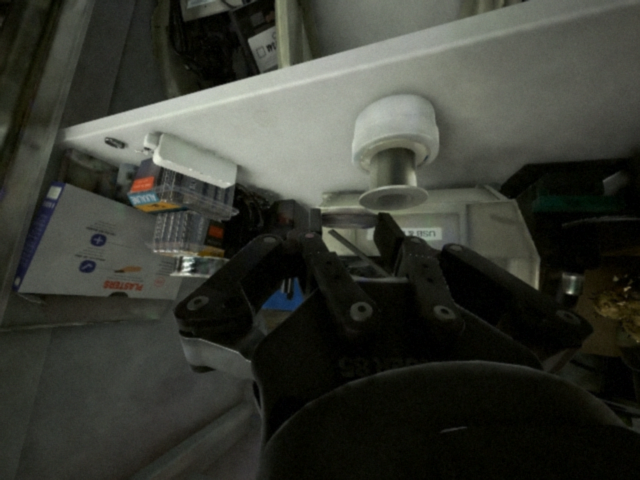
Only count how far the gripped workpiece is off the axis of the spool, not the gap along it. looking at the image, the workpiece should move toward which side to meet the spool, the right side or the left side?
the right side

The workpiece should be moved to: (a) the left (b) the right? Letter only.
b

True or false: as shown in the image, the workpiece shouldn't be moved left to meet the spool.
True

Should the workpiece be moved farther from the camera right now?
No

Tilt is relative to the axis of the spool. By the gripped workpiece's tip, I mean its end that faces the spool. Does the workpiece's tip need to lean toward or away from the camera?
It needs to lean away from the camera.

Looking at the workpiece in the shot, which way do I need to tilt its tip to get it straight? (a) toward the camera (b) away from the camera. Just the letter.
b
